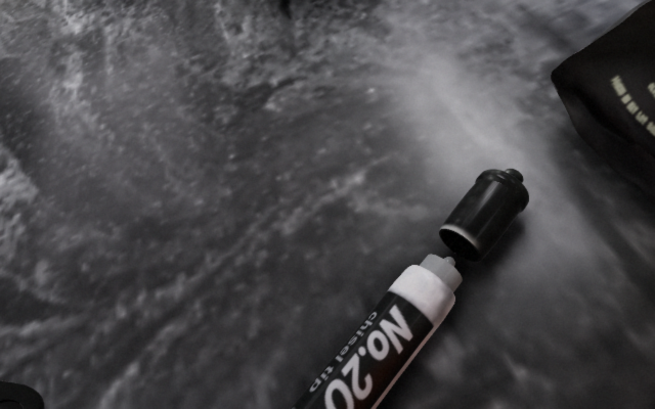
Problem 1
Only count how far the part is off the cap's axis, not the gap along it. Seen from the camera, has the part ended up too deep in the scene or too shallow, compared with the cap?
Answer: Too deep
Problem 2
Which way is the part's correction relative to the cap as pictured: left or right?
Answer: Left
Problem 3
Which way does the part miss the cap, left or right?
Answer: right
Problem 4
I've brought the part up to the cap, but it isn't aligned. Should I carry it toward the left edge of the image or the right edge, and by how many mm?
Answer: The left edge, 0.7 mm
